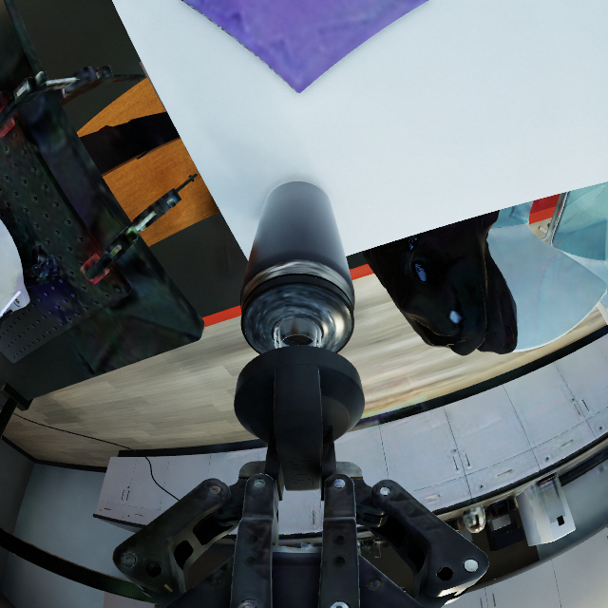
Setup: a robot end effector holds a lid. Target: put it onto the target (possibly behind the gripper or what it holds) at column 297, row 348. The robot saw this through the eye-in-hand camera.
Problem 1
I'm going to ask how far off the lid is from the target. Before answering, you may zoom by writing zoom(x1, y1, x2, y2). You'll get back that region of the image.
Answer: zoom(150, 310, 370, 530)
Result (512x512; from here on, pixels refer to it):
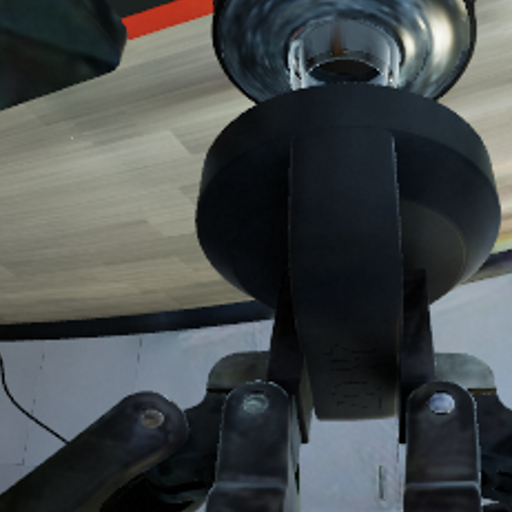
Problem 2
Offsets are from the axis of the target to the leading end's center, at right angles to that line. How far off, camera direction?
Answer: 13.3 mm too far from the camera.
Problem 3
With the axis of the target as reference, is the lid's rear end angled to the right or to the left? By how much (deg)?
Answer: right, 1°
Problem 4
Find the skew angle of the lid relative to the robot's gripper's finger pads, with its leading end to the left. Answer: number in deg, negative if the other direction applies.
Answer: 2
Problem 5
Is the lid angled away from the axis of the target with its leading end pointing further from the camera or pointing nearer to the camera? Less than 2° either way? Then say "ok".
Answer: further
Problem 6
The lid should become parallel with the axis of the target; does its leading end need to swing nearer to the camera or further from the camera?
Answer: nearer
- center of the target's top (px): (344, 90)
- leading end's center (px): (347, 192)
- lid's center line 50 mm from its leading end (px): (353, 362)
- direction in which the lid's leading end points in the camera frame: [-0.03, -0.53, 0.85]
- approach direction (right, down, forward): [-0.02, -0.63, 0.78]
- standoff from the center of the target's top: 24.0 mm
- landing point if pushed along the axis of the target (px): (347, 122)
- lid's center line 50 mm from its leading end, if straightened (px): (349, 373)
